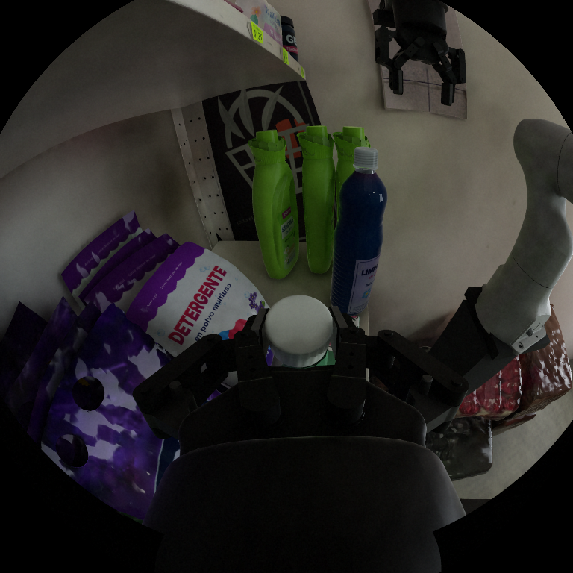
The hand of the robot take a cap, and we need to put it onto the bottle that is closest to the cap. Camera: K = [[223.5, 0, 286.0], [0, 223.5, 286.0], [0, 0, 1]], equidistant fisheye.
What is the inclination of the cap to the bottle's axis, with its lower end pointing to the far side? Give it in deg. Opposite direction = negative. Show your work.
Lower end at x=299, y=340
30 mm back along its center line: x=299, y=324
If it were straight, that would be at x=296, y=315
The difference has a component of 8.8 px to the near side
At about 1.28 px/mm, that's 8.8 / 1.28 = 6.9 mm
Its upper end leans asin(6.9 / 30) = 13° that way, so its lower end points to the far side
=> 13
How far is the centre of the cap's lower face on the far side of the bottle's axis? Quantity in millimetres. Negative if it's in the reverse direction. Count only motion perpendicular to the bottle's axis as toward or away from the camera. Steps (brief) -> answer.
Lower end at x=299, y=340, bottle at x=303, y=346
Gap along the axis ≈ 7.9 mm
Pushed straight on, it lands at x=299, y=345
Its miss has a component of 0.5 px to the far side
Scale that way ≈ 1.12 px/mm
Offset = 0.5 / 1.12 = 0.4 mm
=> 0.4
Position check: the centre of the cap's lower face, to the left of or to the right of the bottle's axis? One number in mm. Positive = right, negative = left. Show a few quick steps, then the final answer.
Lower end at x=299, y=340, bottle at x=303, y=346
Gap along the axis ≈ 7.9 mm
Pushed straight on, it lands at x=299, y=345
Its miss has a component of 3.9 px left
Scale that way ≈ 1.31 px/mm
Offset = 3.9 / 1.31 = 3.0 mm
=> -3.0
